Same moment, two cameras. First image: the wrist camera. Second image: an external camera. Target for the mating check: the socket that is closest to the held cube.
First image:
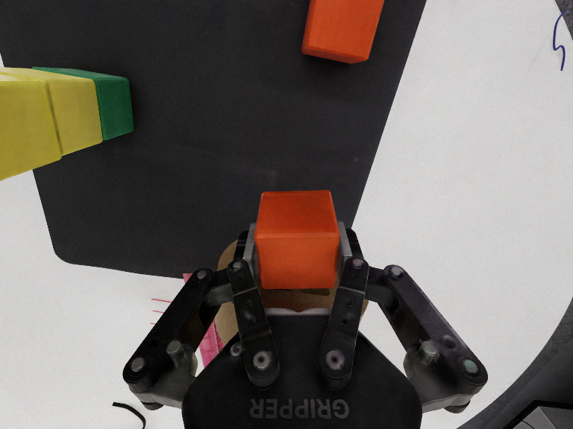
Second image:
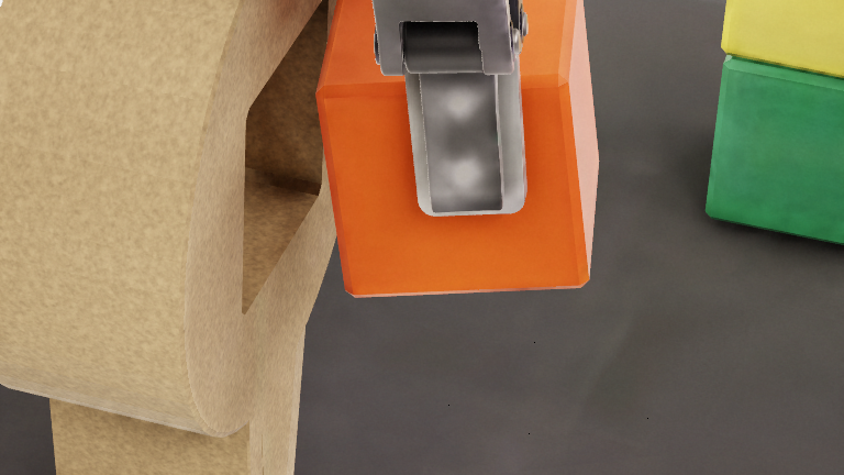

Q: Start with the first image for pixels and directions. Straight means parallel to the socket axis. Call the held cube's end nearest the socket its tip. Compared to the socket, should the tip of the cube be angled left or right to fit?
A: Left.
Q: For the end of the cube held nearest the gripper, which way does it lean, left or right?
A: left
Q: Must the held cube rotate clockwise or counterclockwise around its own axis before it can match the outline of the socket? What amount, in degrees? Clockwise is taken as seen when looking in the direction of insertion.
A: 1 deg counterclockwise
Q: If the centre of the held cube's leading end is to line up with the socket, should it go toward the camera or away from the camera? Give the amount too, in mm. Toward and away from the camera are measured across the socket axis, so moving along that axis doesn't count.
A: 7.4 mm away
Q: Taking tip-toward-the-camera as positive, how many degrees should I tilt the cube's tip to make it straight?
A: 12 degrees
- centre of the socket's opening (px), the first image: [294, 269]
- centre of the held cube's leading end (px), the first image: [297, 263]
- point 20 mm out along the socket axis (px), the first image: [299, 249]
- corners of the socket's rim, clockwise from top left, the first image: [265, 247], [321, 255], [330, 296], [261, 287]
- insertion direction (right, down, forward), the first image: [-0.18, 0.88, 0.45]
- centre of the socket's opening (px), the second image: [285, 154]
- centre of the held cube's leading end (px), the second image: [343, 134]
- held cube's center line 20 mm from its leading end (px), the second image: [439, 129]
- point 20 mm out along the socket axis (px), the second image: [377, 174]
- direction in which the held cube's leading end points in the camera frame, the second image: [-0.99, 0.05, 0.13]
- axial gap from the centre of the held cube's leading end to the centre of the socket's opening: 12.2 mm
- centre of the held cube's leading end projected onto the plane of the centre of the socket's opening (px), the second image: [287, 122]
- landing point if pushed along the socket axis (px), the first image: [294, 275]
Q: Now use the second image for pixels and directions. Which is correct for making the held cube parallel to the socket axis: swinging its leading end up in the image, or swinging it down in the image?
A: up
